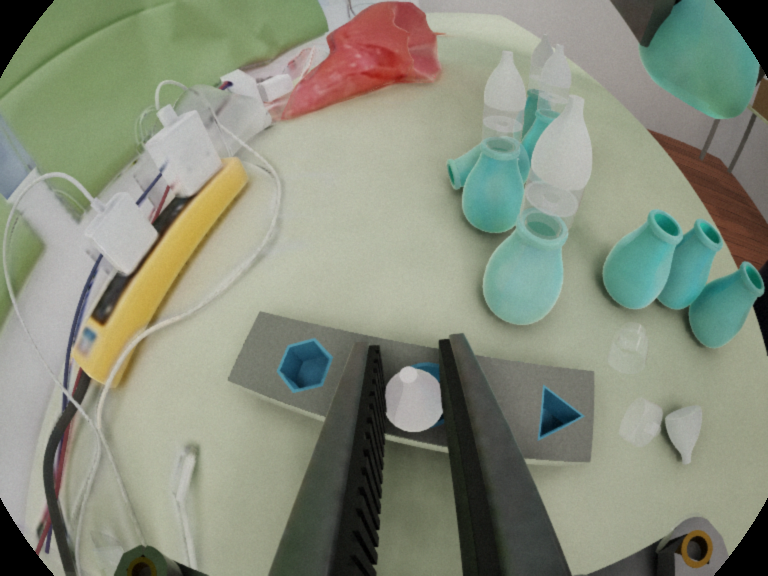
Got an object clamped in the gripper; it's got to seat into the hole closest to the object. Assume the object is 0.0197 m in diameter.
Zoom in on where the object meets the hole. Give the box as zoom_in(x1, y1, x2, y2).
zoom_in(330, 310, 480, 460)
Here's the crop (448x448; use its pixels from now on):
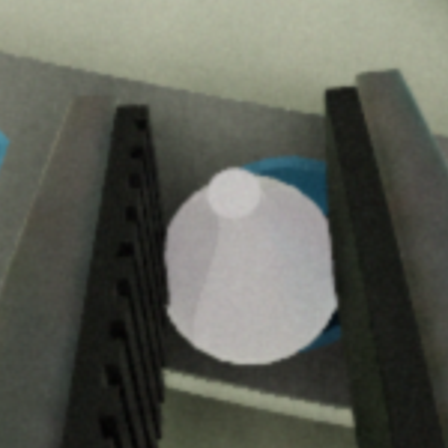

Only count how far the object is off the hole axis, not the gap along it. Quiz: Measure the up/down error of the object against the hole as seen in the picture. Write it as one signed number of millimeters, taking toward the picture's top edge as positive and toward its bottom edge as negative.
-4 mm

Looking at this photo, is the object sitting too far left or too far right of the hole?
It's sitting too far left.

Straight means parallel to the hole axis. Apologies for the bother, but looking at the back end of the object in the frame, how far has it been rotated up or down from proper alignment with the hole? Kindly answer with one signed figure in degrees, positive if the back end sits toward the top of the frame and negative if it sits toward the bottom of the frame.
+4°

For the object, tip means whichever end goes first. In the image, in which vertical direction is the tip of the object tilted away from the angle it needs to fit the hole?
Down

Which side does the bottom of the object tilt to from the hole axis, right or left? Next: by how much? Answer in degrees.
right, 1°
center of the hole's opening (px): (286, 251)
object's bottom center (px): (252, 280)
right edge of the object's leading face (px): (341, 274)
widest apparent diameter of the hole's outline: 183 px
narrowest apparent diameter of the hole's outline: 173 px
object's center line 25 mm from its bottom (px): (235, 196)
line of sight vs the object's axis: 17°
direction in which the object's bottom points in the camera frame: [0.15, 0.63, 0.76]
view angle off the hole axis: 15°

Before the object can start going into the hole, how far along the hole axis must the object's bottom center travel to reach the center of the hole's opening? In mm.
Unclear when looking along the axis: probably 0 to 6 mm. A look from the side would settle it.
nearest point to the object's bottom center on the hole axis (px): (286, 245)
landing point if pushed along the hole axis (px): (253, 286)
